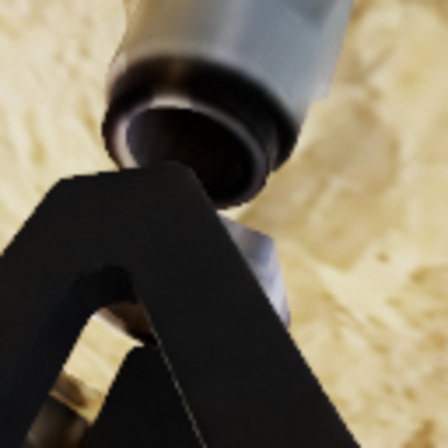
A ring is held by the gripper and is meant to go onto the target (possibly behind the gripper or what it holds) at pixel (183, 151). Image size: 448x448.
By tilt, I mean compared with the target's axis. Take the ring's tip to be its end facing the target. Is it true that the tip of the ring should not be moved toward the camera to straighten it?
Yes

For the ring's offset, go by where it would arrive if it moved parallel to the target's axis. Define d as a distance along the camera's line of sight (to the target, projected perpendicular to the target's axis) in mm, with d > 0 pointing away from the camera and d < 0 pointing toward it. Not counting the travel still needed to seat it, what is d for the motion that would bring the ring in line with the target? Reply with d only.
-2.4

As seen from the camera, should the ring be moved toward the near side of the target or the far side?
near

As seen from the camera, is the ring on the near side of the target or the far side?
far

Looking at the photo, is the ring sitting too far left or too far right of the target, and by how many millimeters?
Too far right, 3.6 mm
